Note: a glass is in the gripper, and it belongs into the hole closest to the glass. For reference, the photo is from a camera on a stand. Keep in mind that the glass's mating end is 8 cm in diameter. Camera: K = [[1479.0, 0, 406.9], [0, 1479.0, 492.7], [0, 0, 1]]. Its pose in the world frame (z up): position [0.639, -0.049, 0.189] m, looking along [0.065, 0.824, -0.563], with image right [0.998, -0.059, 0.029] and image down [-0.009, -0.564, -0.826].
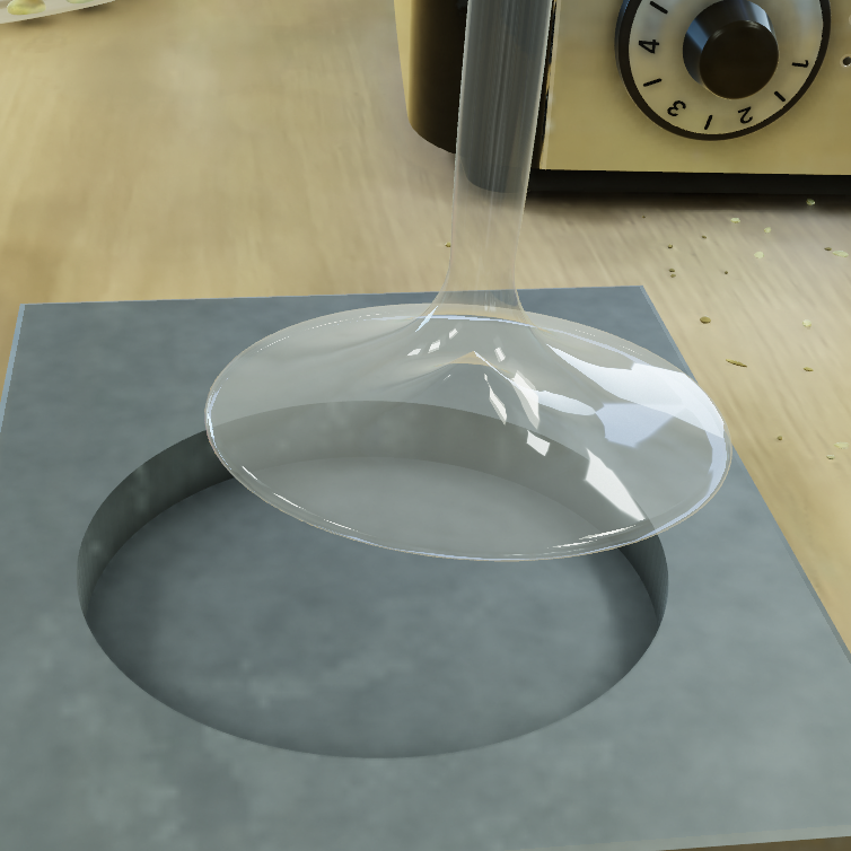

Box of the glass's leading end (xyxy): [204, 313, 729, 564]

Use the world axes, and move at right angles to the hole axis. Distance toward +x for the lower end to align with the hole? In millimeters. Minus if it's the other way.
-15
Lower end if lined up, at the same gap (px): [375, 512]

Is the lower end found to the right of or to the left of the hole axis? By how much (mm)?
Right, 13 mm

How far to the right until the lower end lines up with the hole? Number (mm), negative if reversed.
-13

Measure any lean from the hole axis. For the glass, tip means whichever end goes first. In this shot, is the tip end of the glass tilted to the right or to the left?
It's tilted to the left.

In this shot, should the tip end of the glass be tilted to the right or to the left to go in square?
It should be tilted to the right.
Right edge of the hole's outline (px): [666, 562]

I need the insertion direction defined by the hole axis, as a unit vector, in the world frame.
[0.00, 0.00, -1.00]
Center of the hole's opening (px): [374, 550]

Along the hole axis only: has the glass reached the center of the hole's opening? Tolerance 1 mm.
No

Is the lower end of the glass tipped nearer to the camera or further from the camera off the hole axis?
Nearer

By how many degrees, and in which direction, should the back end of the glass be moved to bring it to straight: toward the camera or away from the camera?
4°, toward the camera

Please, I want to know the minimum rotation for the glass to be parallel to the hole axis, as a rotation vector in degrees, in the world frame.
[3, -2, 0]

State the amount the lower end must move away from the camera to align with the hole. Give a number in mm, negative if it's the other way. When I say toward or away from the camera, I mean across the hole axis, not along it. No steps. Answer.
-26

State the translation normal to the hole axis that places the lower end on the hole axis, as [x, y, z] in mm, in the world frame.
[-15.2, -24.3, 0.0]
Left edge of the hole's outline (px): [83, 538]
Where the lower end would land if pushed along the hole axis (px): [465, 456]
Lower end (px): [467, 420]
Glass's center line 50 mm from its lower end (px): [497, 96]
